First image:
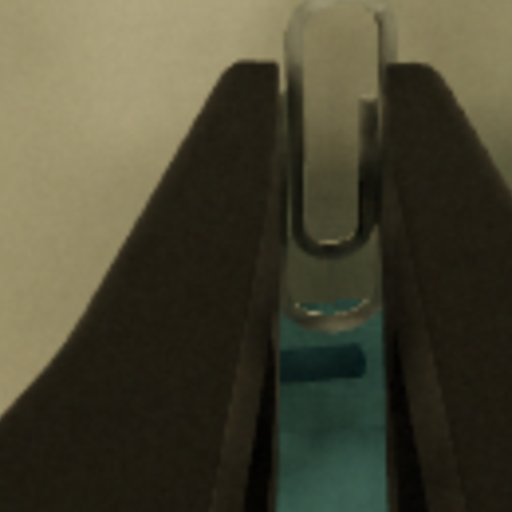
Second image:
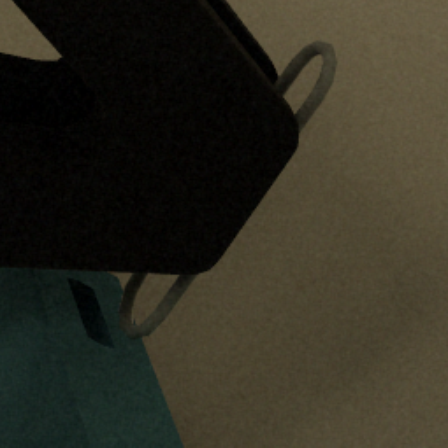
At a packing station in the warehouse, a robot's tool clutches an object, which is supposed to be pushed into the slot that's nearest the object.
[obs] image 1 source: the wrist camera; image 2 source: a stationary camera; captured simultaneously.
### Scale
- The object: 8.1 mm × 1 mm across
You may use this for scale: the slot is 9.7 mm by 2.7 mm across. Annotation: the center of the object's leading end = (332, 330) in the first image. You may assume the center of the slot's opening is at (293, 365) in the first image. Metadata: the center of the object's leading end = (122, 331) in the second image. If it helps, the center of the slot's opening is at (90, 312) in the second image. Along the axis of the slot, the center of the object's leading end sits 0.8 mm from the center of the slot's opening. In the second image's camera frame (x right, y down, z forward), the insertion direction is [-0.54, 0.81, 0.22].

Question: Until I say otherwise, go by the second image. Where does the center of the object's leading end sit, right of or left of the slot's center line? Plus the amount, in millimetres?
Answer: 3.0 mm right

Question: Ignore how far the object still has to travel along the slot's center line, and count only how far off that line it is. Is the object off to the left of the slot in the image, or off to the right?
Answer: It's off to the right.

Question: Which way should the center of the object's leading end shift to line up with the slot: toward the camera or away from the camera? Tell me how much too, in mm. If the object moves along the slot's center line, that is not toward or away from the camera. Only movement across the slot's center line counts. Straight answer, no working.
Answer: 1.6 mm away

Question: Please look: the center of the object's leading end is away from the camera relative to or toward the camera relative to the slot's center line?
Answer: toward

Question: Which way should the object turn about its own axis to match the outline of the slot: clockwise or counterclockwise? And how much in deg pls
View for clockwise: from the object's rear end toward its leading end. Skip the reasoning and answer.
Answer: 1° counterclockwise

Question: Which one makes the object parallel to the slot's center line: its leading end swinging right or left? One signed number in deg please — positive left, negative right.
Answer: -1

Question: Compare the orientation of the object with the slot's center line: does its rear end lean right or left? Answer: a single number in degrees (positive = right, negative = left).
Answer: 1

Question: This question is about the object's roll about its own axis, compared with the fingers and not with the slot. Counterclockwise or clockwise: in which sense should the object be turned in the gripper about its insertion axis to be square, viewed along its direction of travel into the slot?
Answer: Clockwise

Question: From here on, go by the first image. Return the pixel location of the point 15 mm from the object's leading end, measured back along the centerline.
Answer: (332, 164)

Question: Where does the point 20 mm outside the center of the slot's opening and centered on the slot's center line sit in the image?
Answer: (290, 142)

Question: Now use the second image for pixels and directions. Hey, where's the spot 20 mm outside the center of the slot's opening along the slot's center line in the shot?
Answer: (226, 116)

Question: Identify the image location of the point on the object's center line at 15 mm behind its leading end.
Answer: (227, 185)

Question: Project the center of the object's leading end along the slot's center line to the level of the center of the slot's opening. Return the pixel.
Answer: (116, 339)

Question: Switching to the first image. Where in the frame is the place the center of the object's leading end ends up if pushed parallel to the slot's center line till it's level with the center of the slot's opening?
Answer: (332, 338)
